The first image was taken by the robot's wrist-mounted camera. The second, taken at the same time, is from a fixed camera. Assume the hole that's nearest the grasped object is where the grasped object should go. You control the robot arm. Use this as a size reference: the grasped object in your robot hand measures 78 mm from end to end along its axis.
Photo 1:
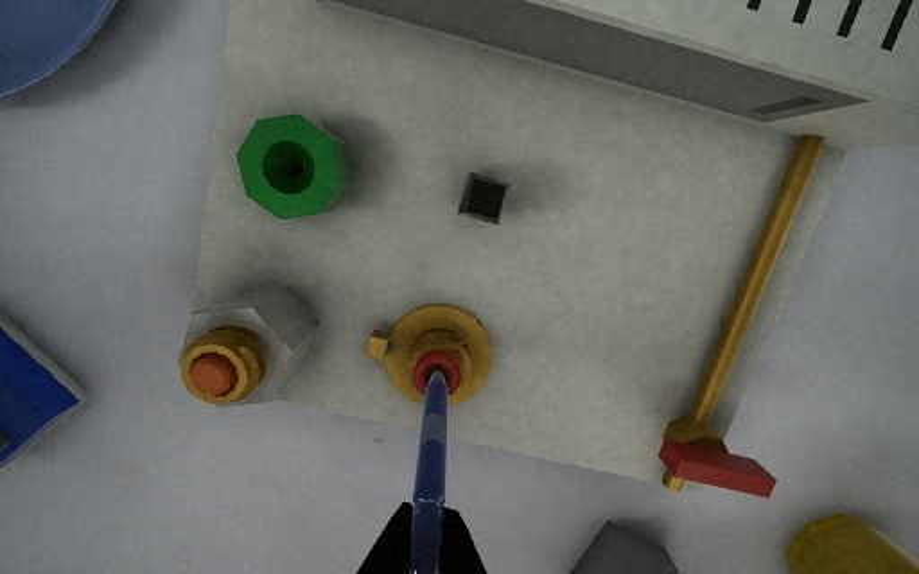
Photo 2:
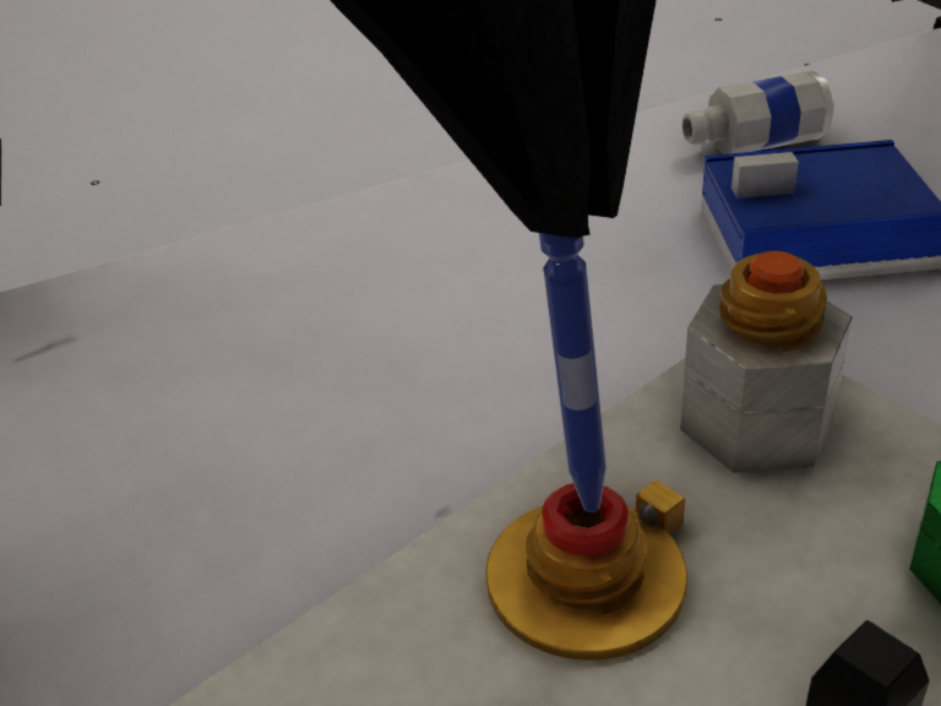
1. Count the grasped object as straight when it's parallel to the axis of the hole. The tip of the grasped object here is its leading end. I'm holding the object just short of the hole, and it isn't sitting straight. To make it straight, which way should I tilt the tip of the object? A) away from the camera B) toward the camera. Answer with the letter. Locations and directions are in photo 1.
A
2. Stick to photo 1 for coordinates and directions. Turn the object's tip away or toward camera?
away
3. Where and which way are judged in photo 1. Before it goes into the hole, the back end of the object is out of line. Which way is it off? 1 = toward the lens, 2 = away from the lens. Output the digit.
2
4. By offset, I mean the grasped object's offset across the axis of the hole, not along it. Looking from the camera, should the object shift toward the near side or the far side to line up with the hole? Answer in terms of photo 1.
Far side
